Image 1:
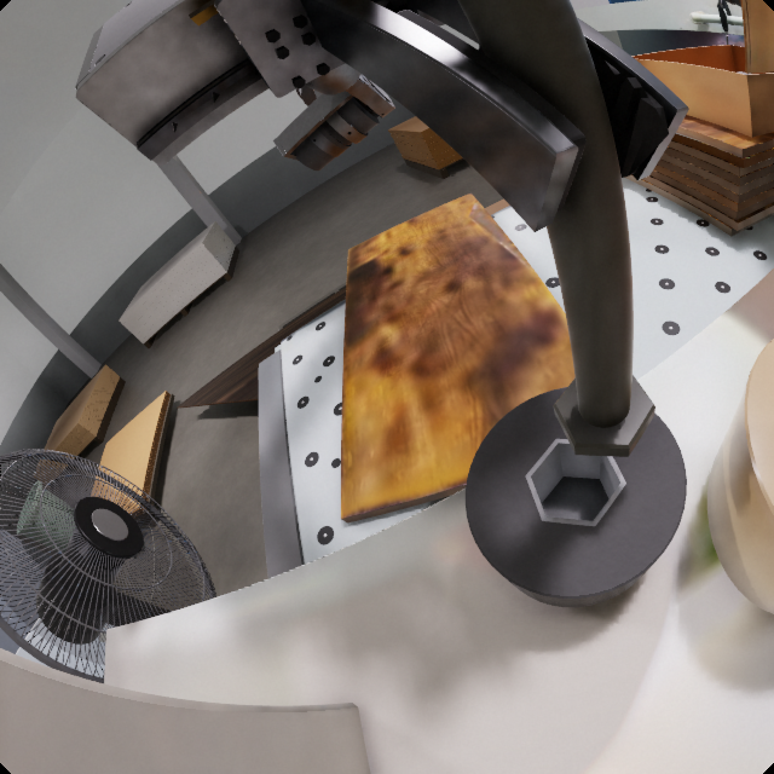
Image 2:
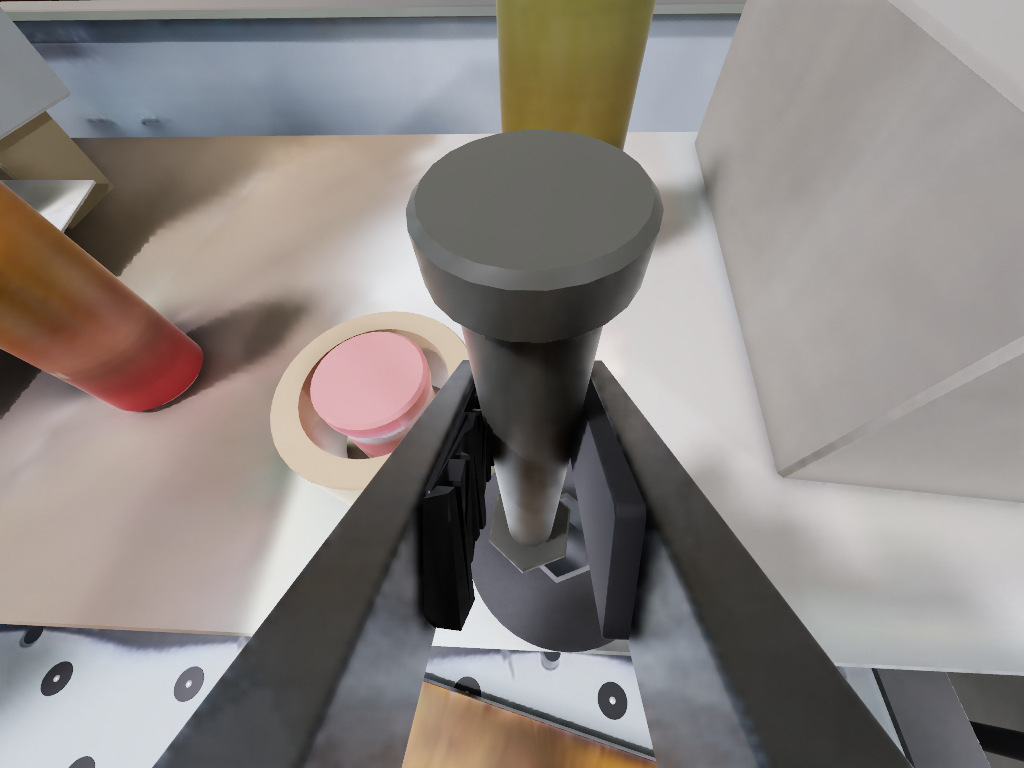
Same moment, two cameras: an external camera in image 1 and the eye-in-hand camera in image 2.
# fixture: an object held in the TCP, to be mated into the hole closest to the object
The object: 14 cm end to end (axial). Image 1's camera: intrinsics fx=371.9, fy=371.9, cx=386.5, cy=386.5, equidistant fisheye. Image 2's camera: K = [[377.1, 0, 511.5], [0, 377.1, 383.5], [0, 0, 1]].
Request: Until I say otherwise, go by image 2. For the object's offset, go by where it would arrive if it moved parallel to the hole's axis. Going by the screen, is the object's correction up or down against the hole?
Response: The correction is up on the screen.
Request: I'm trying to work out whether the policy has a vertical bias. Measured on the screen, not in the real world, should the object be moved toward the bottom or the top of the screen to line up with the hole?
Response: Top
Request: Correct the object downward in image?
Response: No
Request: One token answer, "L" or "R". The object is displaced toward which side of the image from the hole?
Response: L
